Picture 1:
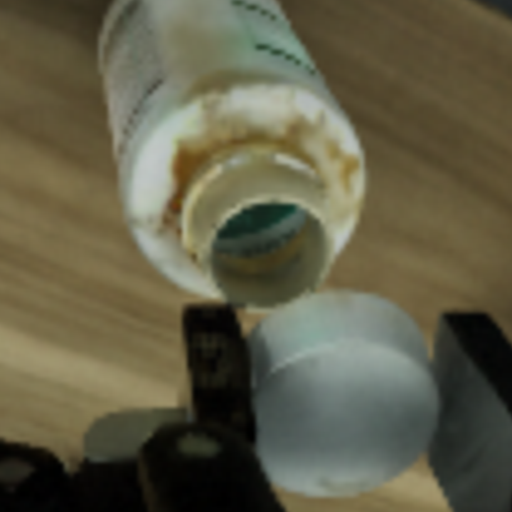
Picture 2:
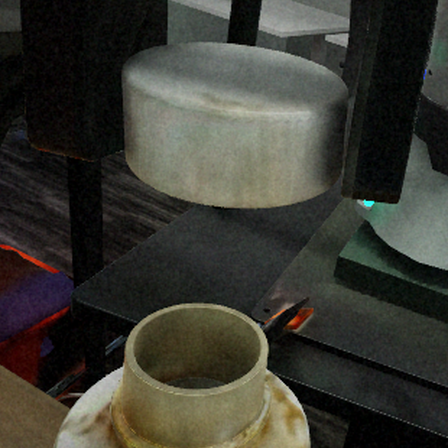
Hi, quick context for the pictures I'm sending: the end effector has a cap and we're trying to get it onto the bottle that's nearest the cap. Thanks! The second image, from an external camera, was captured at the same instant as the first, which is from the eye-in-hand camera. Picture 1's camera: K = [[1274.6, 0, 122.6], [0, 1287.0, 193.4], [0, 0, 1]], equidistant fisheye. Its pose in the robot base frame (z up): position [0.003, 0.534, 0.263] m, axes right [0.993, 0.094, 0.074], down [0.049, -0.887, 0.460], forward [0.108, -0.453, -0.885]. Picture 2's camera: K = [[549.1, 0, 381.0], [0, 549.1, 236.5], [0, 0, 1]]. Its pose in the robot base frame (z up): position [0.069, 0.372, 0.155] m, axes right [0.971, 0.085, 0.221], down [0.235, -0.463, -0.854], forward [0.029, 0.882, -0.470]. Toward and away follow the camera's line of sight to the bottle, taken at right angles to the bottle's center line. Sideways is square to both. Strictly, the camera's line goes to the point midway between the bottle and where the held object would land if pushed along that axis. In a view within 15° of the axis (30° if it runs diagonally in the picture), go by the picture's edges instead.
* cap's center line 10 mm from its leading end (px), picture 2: (241, 83)
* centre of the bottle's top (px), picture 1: (269, 256)
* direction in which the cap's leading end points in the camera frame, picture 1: [-0.02, -0.51, 0.86]
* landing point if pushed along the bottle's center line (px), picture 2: (218, 344)
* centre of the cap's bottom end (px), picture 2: (238, 158)
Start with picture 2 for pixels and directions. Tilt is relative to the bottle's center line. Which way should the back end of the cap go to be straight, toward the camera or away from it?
Away from the camera, by 2.6°.
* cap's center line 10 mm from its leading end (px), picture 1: (341, 418)
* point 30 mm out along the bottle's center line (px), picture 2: (214, 169)
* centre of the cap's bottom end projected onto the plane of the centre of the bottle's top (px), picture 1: (287, 251)
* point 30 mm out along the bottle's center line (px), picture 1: (306, 366)
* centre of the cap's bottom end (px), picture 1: (330, 370)
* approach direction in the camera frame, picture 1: [-0.07, -0.46, 0.88]
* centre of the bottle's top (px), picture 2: (199, 343)
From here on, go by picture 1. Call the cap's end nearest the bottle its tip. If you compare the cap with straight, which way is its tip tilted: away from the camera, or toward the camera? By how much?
Toward the camera, 2.0 degrees
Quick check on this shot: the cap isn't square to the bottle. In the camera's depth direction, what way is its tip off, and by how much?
Toward the camera, 2.0°
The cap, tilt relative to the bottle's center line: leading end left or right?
right
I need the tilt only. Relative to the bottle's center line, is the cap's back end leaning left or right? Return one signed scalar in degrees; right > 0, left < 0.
-4.2
